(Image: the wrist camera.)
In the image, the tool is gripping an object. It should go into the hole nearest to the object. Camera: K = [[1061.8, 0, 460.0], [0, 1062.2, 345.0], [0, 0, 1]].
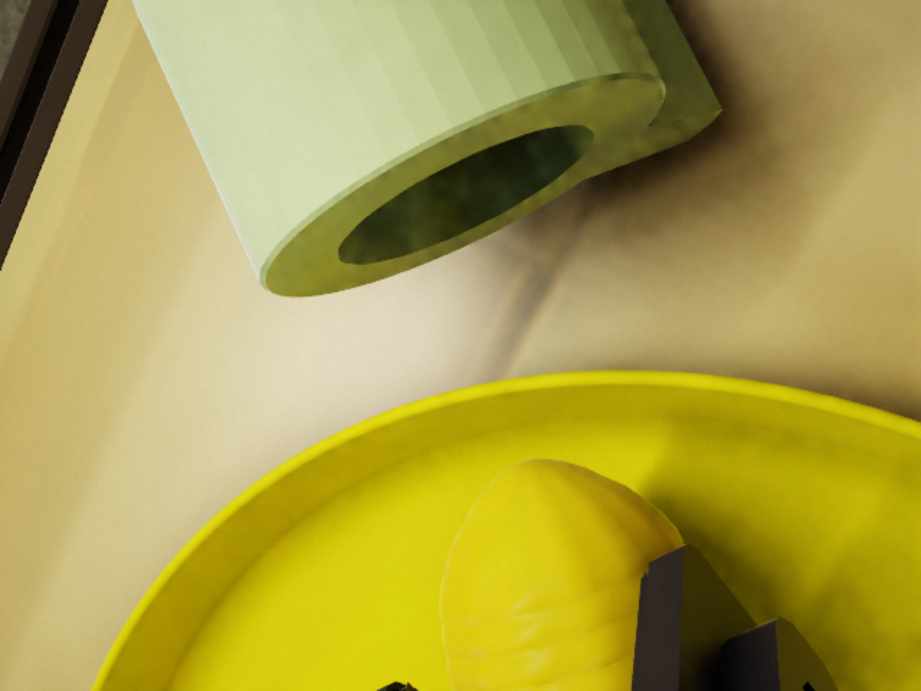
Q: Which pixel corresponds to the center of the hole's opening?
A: [466, 199]
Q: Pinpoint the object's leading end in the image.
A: [521, 462]
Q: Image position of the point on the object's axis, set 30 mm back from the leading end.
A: [590, 666]
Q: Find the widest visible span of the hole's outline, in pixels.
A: 283 px
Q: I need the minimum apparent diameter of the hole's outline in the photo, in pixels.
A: 67 px
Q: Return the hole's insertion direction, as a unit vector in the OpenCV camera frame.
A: [-0.43, -0.90, 0.11]
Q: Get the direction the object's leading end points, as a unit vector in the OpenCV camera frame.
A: [-0.32, -0.95, 0.08]
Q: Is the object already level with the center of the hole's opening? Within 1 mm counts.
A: No
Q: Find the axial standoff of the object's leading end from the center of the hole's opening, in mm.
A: 36.4 mm
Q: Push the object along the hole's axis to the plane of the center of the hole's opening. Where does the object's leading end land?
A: [413, 237]
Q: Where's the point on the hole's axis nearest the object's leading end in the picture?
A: [580, 434]
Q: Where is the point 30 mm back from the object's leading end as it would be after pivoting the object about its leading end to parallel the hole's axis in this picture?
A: [614, 657]
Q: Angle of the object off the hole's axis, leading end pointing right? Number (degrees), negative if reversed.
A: +7
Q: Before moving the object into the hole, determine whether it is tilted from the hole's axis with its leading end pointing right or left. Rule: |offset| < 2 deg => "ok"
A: Right
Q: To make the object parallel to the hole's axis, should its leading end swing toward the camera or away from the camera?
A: Away
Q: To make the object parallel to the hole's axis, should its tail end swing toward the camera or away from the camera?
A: Toward
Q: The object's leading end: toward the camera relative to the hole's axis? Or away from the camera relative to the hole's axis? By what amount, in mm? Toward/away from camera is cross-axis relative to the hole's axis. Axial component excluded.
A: Away, 7.0 mm
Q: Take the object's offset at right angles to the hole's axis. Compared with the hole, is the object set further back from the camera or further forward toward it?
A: Further back
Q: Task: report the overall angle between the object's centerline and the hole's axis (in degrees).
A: 7 deg
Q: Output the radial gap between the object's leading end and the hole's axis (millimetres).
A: 11.5 mm
